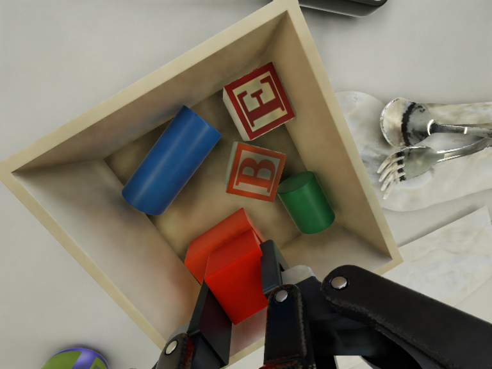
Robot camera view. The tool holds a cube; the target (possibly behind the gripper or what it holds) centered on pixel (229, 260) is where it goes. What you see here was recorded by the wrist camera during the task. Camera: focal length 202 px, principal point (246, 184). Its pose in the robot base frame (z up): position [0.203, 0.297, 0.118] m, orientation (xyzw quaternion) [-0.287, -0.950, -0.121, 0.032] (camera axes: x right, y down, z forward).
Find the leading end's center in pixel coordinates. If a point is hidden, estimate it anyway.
(241, 258)
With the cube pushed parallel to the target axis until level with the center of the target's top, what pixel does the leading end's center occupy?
(241, 257)
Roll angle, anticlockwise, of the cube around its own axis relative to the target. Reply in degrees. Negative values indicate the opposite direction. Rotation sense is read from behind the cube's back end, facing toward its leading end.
-4
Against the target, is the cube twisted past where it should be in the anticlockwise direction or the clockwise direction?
clockwise
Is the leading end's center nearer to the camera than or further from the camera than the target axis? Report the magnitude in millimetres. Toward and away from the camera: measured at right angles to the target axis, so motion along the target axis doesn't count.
0.6 mm nearer
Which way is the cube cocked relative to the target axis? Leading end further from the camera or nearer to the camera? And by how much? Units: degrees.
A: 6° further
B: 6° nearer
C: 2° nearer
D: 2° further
A
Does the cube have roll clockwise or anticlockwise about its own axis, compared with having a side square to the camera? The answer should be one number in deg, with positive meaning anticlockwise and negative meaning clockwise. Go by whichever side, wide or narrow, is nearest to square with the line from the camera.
22
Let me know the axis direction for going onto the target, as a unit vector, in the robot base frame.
[0.00, 0.00, -1.00]
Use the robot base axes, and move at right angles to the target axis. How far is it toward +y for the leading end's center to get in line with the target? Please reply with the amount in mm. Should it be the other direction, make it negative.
-3.0
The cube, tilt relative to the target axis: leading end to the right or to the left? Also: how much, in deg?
2° right
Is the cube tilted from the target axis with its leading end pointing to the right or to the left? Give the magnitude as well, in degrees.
2° right
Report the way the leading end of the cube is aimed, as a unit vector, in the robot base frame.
[0.02, 0.10, -0.99]
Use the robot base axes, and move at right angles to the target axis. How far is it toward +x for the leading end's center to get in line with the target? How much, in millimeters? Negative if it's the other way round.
7.4
